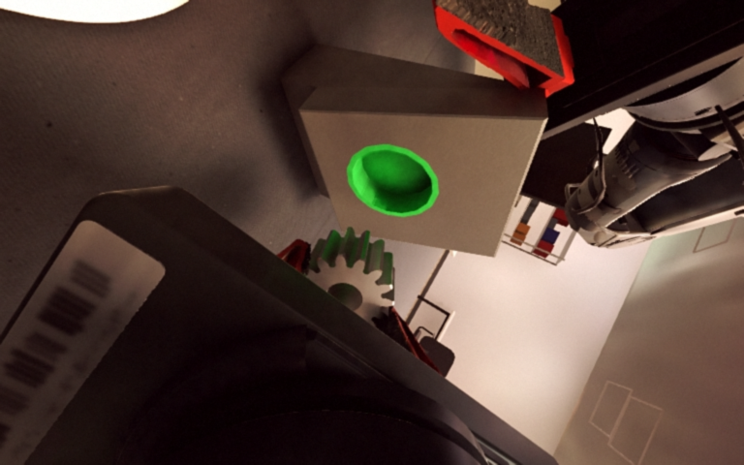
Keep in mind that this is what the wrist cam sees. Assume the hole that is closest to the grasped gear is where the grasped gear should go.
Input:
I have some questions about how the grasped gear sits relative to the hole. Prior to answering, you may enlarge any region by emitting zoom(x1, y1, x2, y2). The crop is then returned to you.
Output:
zoom(220, 110, 480, 370)
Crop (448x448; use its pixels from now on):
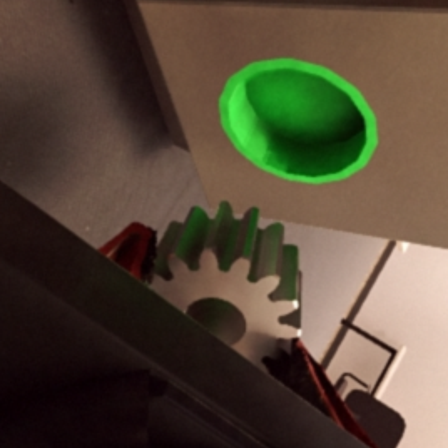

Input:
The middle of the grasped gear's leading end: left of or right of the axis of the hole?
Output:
Left

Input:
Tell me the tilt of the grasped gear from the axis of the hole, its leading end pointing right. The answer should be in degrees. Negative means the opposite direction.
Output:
-5

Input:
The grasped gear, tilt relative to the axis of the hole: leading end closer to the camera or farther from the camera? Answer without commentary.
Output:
Farther

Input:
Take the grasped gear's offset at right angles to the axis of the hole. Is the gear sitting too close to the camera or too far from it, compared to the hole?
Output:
Too far

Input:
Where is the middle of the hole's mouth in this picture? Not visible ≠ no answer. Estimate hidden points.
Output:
(295, 128)

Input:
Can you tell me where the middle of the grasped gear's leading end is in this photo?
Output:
(229, 265)

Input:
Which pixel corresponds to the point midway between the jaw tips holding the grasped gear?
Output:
(220, 281)

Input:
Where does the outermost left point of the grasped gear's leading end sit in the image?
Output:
(159, 242)

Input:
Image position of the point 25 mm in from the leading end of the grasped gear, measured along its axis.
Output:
(214, 322)

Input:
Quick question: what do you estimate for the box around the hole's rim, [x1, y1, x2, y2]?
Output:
[228, 68, 366, 176]

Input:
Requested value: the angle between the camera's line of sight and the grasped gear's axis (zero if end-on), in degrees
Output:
35 deg

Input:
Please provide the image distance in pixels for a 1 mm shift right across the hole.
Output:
3.3

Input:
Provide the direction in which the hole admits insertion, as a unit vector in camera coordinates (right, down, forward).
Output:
[0.30, -0.77, 0.56]

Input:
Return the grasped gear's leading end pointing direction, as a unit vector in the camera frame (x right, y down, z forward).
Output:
[0.08, -0.46, 0.89]

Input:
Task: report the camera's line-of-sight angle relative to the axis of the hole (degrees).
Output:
45 deg

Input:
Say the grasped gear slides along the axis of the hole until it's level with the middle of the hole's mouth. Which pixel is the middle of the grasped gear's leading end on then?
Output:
(269, 164)
